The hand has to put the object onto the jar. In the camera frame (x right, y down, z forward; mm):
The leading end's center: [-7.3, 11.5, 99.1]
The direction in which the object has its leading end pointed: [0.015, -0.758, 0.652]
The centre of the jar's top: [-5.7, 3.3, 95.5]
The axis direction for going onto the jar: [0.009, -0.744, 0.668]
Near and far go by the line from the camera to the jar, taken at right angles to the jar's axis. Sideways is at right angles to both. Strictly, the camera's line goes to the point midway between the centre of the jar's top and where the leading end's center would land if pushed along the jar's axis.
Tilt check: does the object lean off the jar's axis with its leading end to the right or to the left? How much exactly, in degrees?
0°
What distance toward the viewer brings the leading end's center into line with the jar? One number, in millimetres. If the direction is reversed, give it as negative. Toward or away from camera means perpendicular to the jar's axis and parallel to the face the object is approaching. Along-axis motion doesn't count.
8.2
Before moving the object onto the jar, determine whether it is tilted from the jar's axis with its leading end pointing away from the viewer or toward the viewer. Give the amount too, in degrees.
Toward, 1°
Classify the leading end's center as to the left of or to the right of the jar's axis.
Left
